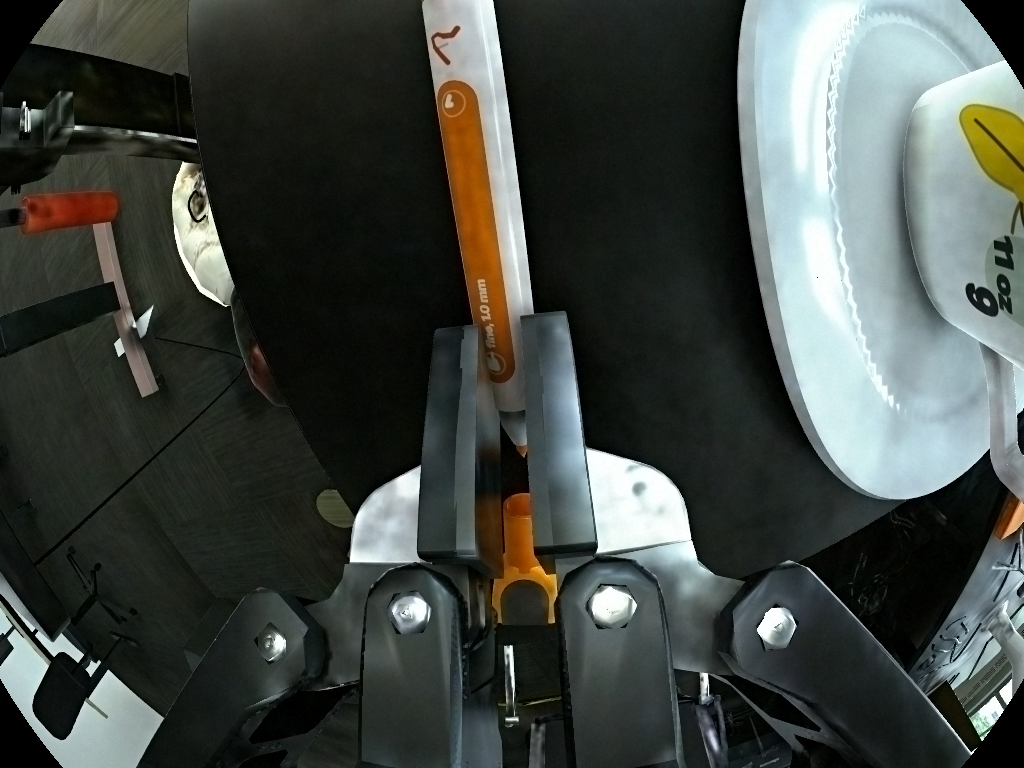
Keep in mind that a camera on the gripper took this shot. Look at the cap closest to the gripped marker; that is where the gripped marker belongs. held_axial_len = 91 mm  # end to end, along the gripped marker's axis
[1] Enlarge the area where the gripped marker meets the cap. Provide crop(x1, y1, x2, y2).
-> crop(360, 310, 680, 630)
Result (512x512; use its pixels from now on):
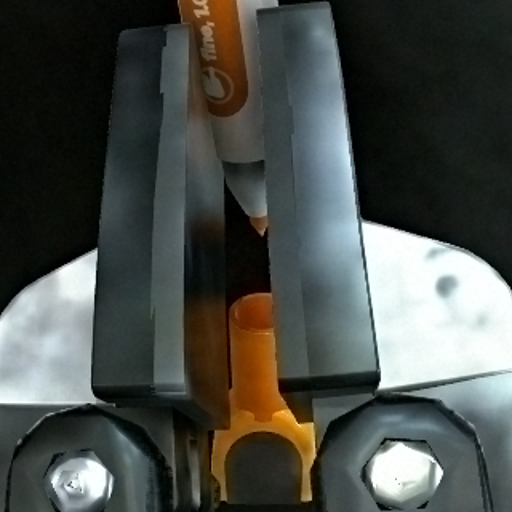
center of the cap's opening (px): [262, 312]
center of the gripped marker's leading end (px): [262, 236]
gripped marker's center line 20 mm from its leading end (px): [243, 109]
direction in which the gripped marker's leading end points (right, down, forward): [0.13, 0.84, 0.52]
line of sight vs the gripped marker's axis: 48 degrees
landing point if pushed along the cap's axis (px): [263, 329]

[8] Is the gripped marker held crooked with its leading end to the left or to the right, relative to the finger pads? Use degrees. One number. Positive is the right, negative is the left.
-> 0

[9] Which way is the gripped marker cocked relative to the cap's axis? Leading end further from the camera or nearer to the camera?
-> further

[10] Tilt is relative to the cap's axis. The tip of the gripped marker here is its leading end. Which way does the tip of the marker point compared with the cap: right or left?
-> Right

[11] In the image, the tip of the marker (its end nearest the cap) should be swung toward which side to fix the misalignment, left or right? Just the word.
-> left

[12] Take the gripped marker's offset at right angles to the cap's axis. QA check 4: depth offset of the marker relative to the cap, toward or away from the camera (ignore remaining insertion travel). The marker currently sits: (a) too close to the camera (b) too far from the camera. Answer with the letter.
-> a

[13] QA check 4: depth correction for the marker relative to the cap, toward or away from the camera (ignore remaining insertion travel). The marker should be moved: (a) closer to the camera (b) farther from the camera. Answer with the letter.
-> b
